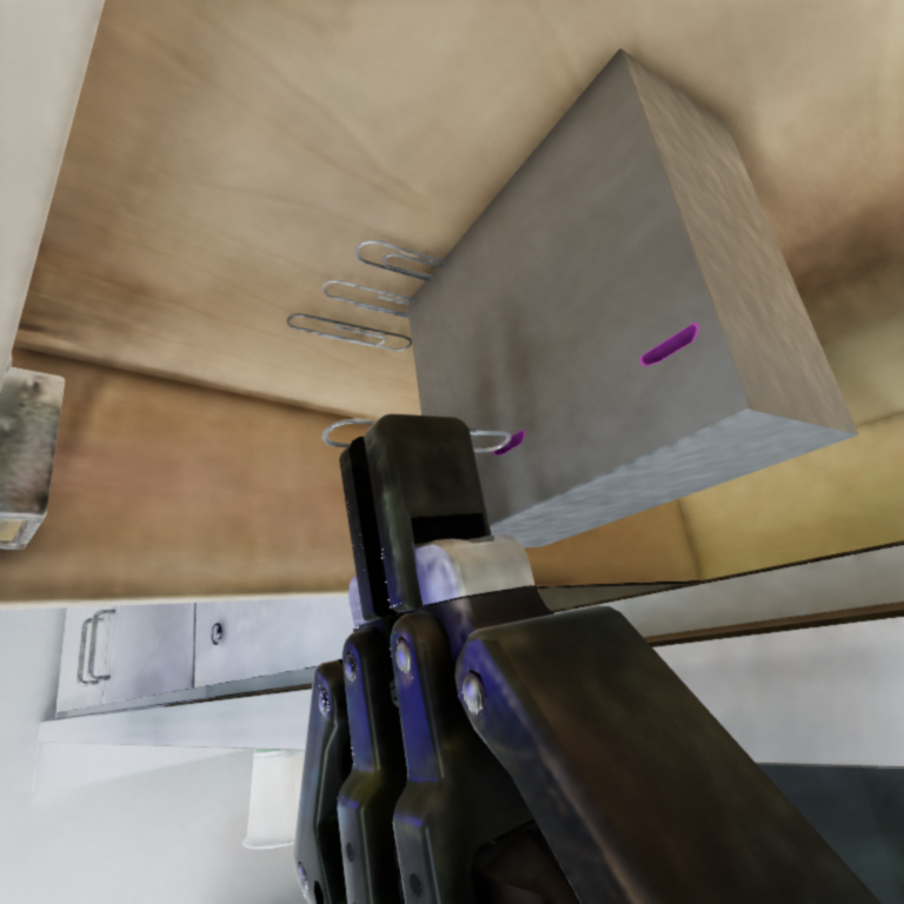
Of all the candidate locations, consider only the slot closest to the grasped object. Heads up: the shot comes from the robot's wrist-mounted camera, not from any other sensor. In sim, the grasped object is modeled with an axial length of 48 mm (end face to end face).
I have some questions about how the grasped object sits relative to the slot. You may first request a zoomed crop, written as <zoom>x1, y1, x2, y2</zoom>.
<zoom>450, 370, 570, 490</zoom>
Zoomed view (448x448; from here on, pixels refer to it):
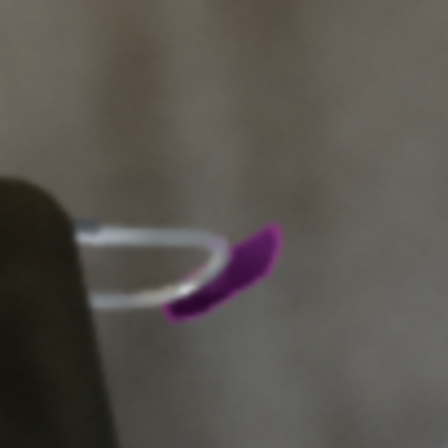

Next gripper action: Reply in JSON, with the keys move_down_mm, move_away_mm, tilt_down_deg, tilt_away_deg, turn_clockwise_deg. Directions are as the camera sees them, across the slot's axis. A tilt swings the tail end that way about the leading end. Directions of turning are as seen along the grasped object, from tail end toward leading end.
{"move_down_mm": 0.4, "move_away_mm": 0.4, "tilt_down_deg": -3, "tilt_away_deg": 1, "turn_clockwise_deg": 0}
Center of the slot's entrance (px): (221, 279)
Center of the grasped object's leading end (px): (216, 273)
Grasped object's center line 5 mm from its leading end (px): (157, 270)
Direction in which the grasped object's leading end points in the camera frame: [0.83, 0.02, 0.56]
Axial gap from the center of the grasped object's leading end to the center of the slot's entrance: 0.8 mm
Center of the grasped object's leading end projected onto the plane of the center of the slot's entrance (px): (226, 274)
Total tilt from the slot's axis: 3.6 deg
